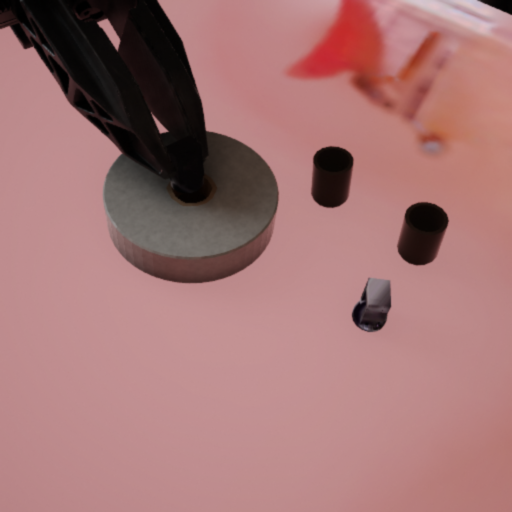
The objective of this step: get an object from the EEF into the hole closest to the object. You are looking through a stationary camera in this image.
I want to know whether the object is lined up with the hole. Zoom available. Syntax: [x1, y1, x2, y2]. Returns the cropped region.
[140, 120, 260, 240]
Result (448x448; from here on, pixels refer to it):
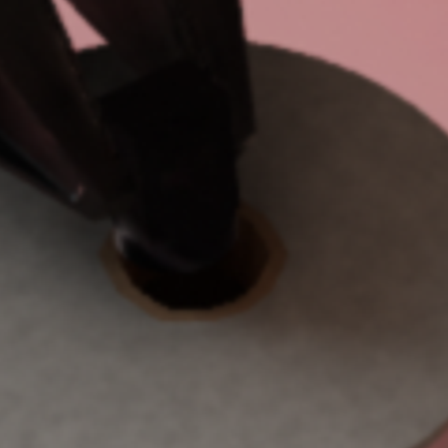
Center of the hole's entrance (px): (193, 254)
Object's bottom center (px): (177, 236)
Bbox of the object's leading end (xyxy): [116, 197, 238, 277]
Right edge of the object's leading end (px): (239, 232)
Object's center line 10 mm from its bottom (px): (166, 151)
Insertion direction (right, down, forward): [-0.08, 0.60, 0.80]
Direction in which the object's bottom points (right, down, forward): [0.02, 0.68, 0.73]
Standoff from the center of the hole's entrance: 3.3 mm
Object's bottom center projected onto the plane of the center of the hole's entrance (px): (177, 260)
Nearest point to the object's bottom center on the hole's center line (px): (193, 230)
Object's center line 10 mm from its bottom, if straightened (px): (176, 159)
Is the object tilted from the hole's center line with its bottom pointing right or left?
Right
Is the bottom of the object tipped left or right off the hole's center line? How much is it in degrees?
5.2 degrees right
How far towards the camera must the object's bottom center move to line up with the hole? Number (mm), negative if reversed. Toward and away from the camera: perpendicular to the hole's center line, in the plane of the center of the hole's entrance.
-0.8
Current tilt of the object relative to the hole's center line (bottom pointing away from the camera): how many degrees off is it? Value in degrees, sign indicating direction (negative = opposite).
-6.4
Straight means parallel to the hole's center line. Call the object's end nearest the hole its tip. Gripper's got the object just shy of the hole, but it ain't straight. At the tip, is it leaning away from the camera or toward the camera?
Toward
